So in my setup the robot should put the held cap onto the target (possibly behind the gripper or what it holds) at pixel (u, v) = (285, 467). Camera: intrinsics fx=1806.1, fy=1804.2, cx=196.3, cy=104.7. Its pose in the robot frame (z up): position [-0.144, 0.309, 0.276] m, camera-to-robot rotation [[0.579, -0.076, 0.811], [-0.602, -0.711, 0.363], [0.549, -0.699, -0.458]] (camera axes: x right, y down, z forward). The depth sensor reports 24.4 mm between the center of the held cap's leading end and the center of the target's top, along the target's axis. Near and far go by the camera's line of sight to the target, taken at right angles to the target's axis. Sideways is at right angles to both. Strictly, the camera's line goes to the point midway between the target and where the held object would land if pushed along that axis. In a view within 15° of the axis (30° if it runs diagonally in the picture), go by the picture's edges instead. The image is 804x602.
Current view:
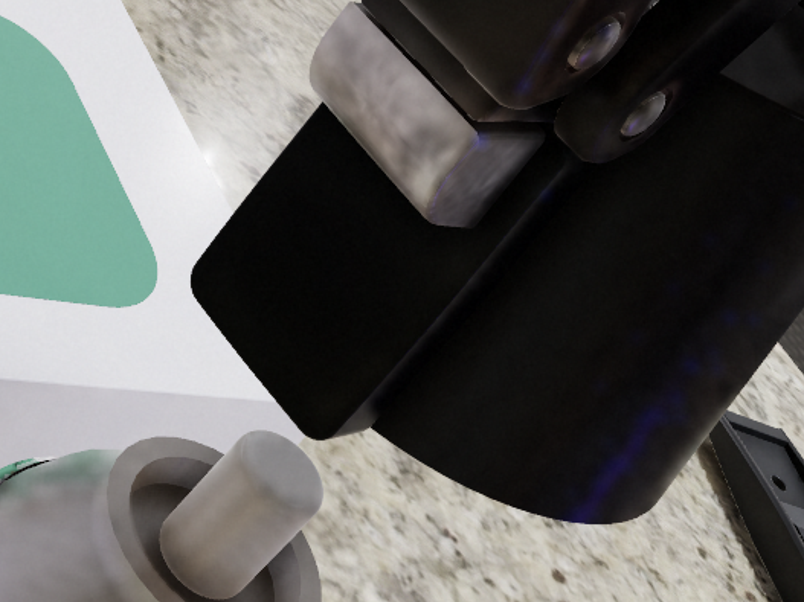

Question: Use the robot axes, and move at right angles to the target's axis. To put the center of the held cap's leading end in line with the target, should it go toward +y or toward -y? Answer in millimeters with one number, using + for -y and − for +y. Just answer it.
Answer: -4
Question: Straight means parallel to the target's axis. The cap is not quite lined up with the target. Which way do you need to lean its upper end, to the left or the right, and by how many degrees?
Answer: To the right, 9.3°
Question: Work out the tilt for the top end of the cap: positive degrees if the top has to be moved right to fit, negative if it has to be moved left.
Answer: +9.3°
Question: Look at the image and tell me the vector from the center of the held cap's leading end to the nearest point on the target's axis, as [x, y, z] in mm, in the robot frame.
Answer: [-3.1, 4.0, 0.0]
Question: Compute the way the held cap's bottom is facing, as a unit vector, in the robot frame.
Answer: [-0.02, -0.17, -0.99]
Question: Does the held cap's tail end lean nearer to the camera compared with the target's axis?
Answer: No
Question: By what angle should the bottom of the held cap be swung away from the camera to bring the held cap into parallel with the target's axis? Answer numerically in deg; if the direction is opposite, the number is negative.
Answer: 2.9
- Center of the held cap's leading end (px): [454, 351]
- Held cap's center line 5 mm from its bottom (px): [478, 315]
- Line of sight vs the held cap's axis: 65.4°
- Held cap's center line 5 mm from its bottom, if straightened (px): [483, 321]
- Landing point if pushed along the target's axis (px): [322, 488]
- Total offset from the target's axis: 5 mm
